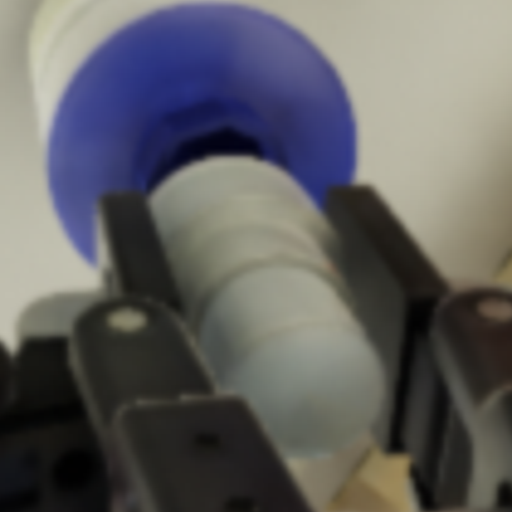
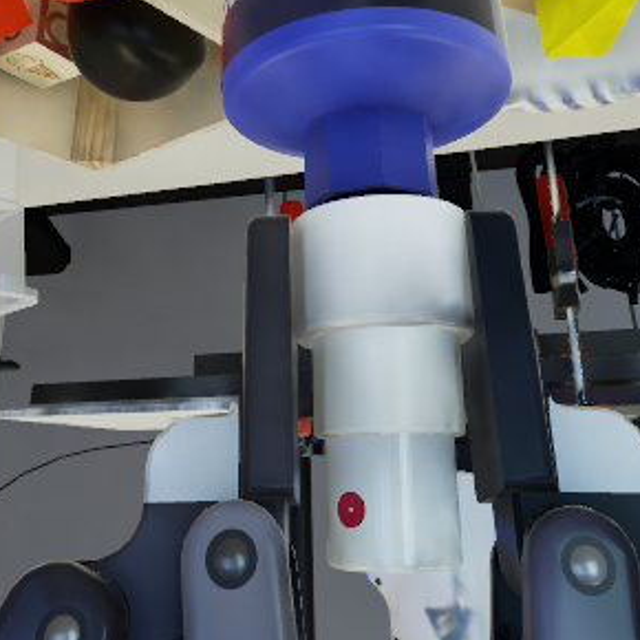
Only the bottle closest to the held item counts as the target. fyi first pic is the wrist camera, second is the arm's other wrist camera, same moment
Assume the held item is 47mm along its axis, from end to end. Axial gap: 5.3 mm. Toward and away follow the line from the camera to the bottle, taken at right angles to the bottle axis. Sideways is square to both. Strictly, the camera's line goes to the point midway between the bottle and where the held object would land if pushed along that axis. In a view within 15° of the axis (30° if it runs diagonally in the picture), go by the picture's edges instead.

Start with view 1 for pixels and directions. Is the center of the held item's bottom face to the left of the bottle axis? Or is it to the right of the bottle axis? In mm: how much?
Left, 3.7 mm
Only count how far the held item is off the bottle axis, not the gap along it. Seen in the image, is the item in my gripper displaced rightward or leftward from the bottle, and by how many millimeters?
Leftward, 3.7 mm
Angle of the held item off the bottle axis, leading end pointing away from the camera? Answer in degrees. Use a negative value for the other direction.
-1
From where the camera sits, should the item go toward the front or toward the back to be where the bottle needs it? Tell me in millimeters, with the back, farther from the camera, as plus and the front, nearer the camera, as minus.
-5.9 mm
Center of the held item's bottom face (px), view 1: [223, 246]
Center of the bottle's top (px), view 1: [220, 190]
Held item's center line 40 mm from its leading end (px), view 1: [287, 362]
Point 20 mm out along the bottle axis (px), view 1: [246, 232]
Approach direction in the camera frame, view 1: [0.01, -0.35, 0.94]
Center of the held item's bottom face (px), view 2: [378, 225]
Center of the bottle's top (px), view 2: [373, 208]
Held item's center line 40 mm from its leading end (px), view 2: [396, 507]
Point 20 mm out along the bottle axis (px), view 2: [380, 328]
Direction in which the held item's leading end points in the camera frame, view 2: [-0.01, -0.92, 0.40]
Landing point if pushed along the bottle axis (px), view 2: [376, 193]
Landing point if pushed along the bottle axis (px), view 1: [217, 235]
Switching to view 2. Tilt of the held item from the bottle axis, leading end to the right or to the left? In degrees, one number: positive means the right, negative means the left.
0
